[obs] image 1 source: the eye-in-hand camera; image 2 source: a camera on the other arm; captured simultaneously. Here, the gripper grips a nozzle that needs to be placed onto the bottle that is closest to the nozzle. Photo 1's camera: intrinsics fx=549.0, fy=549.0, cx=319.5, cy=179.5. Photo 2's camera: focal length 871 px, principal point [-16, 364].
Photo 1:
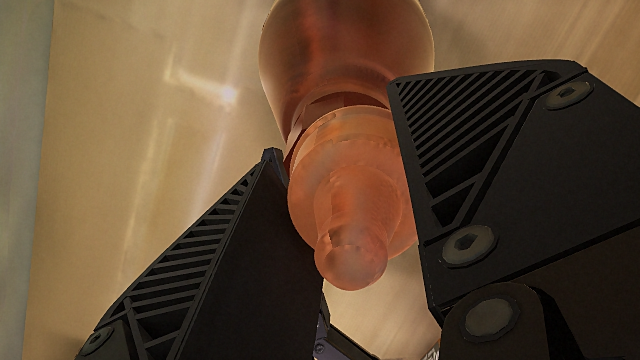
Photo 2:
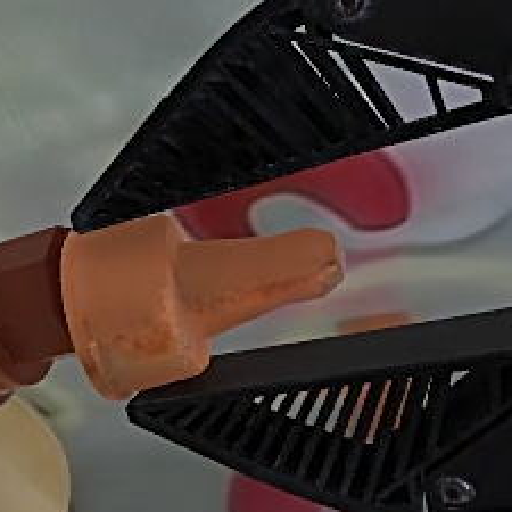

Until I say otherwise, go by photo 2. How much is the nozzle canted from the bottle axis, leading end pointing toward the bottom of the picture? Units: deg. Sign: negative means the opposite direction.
0
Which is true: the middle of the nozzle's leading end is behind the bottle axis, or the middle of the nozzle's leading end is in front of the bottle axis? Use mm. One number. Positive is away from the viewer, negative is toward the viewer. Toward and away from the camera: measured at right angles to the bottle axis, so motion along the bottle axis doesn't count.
-2.2
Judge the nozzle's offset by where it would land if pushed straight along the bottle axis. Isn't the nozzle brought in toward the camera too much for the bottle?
Yes
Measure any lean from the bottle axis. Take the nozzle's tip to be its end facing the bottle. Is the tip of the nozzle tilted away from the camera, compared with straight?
No
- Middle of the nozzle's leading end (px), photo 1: [362, 174]
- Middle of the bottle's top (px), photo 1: [336, 168]
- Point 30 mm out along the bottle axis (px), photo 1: [334, 246]
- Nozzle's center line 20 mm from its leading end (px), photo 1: [358, 211]
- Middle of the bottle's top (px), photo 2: [80, 289]
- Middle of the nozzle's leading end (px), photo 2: [95, 315]
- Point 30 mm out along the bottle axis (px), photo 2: [237, 249]
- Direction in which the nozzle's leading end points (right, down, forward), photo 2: [-0.88, 0.19, 0.43]
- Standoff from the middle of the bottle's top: 2.8 mm
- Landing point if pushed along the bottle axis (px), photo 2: [81, 318]
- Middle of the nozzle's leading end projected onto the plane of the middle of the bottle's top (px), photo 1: [361, 168]
